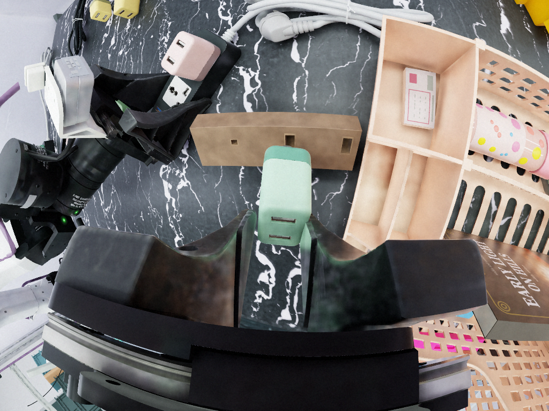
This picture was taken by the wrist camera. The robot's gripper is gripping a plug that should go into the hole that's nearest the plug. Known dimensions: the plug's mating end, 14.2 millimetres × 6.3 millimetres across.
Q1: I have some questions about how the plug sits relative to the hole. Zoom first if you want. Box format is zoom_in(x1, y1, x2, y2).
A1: zoom_in(220, 100, 340, 220)
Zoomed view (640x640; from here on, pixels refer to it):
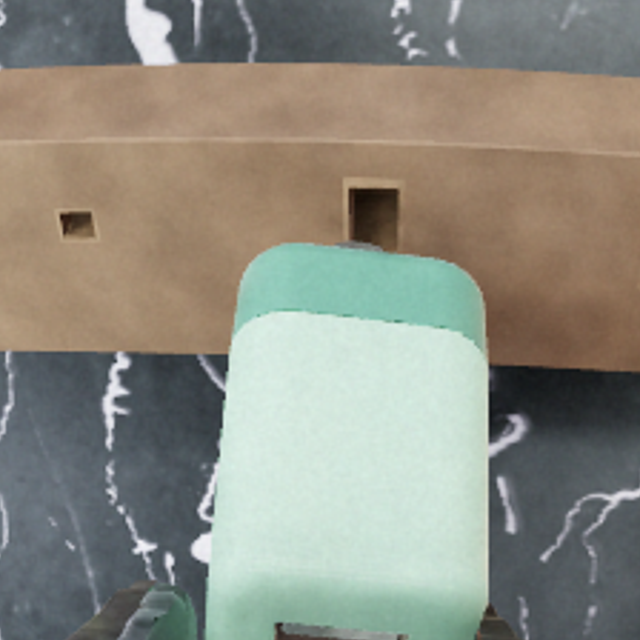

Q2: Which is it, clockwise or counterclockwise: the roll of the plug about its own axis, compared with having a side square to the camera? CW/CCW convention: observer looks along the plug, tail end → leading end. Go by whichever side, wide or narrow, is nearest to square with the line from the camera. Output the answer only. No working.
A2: Clockwise

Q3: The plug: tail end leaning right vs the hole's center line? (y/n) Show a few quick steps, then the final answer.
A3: Leading end at (352, 282)
50 mm back along its center line: (335, 602)
If it were straight, that would be at (322, 600)
The difference has a component of 12.9 px right
At about 9.66 px/mm, that's 12.9 / 9.66 = 1.3 mm
Its tail end leans asin(1.3 / 50) = 1° that way, so its leading end points left
Answer: Yes

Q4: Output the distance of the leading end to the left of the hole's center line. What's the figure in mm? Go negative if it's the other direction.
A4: 2.3

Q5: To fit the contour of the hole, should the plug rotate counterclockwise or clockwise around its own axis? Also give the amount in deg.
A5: Counterclockwise, 8 deg

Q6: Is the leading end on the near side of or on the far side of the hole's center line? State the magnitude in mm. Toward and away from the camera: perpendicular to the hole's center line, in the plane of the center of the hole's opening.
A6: Near side, 8.4 mm

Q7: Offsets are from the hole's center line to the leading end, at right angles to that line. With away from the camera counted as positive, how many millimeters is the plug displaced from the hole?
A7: -8.4 mm
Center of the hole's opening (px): (373, 229)
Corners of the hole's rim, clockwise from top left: (348, 187), (398, 188), (397, 269), (350, 267)
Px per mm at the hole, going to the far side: 5.3
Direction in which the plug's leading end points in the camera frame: [0.07, -0.80, 0.59]
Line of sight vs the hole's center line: 38 deg
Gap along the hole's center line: 22.2 mm
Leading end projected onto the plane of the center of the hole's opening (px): (361, 182)
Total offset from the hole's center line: 8.7 mm
